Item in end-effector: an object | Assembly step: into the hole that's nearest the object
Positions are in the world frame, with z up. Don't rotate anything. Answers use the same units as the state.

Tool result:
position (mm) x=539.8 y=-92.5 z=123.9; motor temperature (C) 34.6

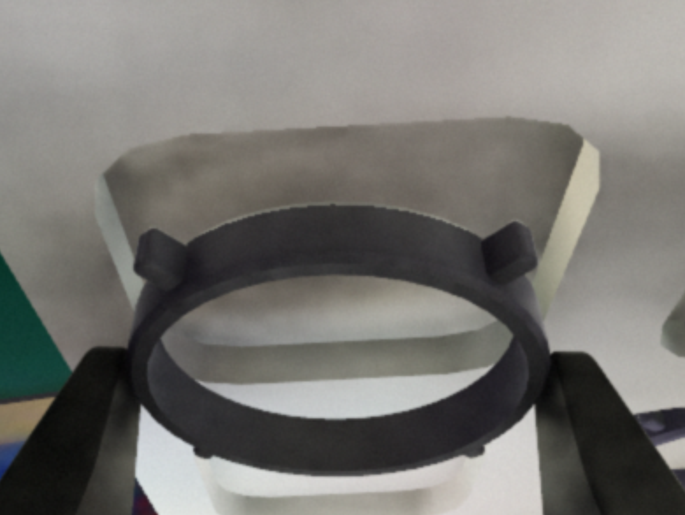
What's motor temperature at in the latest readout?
34.6 C
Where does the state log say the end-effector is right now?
x=539.8 y=-92.5 z=123.9
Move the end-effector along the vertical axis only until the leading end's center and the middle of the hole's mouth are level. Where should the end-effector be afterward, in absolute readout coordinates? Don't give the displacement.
x=539.8 y=-92.5 z=118.4
